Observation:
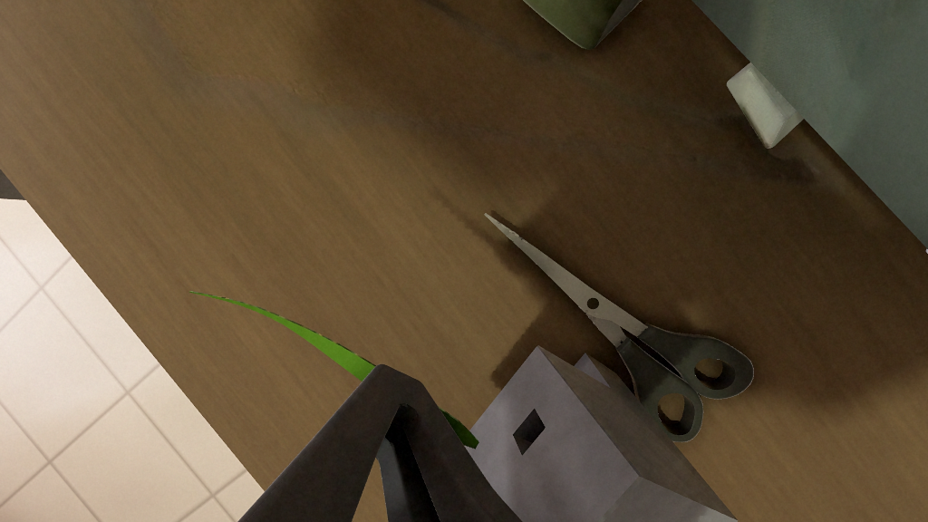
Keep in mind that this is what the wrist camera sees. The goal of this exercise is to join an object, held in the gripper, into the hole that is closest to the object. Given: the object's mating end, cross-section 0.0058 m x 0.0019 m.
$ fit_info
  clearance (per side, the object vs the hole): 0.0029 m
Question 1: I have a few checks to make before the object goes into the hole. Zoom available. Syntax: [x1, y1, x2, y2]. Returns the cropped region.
[410, 312, 620, 522]
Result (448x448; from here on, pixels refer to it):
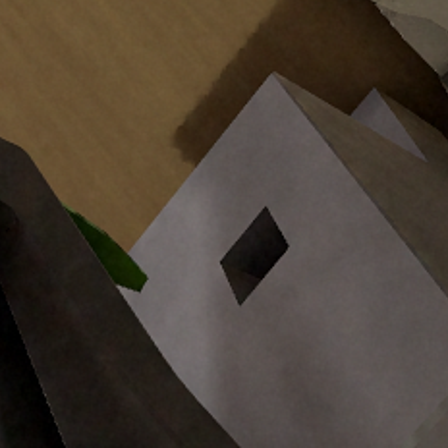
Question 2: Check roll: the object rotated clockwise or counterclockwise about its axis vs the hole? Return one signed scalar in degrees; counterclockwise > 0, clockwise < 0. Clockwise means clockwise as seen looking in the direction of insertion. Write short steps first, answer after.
Across its leading end, its midline runs from (137, 291) to (147, 272)
Matched to the hole, that would run from (136, 289) to (148, 274)
So it's rolled about 21° counterclockwise
=> 21
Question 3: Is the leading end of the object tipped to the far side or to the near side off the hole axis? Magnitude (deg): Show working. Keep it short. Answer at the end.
If it were straight, the object would be seen about 53° from end-on
It's seen about 67° from end-on
Its back end leans 67 - 53 = 14° to the far side, so its leading end points to the near side
=> 14° to the near side
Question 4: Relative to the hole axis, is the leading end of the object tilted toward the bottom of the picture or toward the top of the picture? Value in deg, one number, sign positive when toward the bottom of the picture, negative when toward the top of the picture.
9
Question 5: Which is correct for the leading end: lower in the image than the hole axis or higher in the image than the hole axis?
lower
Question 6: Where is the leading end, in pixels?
(142, 282)
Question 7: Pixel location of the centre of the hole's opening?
(253, 254)
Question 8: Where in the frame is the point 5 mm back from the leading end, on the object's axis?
(111, 262)
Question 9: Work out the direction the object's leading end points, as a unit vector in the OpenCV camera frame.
[0.82, 0.57, 0.09]
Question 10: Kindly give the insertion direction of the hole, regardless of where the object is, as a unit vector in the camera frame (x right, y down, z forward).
[0.78, 0.51, 0.36]
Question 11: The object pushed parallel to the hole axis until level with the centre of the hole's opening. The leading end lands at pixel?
(235, 318)
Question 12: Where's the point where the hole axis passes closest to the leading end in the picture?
(164, 215)
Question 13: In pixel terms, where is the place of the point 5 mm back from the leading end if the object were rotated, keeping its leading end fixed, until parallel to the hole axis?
(113, 270)
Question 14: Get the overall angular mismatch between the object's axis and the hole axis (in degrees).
16
